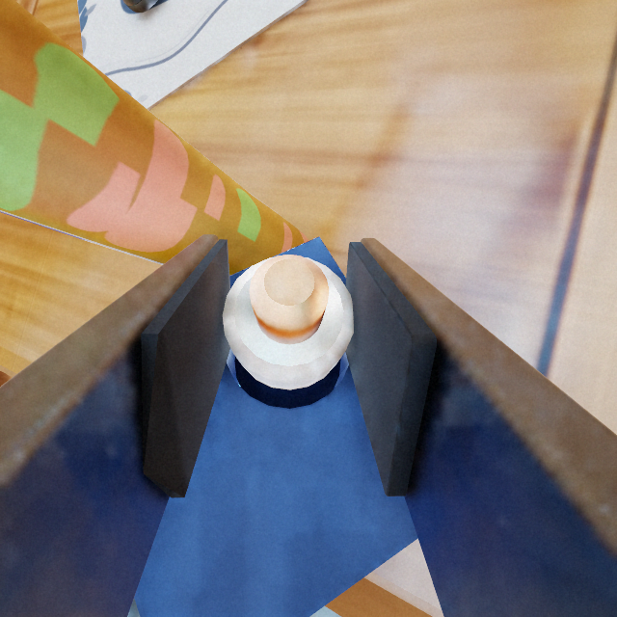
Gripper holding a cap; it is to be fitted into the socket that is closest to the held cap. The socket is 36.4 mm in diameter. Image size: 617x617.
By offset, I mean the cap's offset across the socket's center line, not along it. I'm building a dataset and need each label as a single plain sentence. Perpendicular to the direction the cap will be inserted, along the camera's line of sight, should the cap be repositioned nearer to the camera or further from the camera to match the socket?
It should be repositioned nearer to the camera.
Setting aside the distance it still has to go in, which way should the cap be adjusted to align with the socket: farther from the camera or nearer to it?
Nearer
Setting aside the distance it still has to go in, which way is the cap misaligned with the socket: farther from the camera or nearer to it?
Farther
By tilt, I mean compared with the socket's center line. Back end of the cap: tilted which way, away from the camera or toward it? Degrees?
Toward the camera, 3°
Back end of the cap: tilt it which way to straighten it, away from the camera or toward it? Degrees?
Away from the camera, 3°
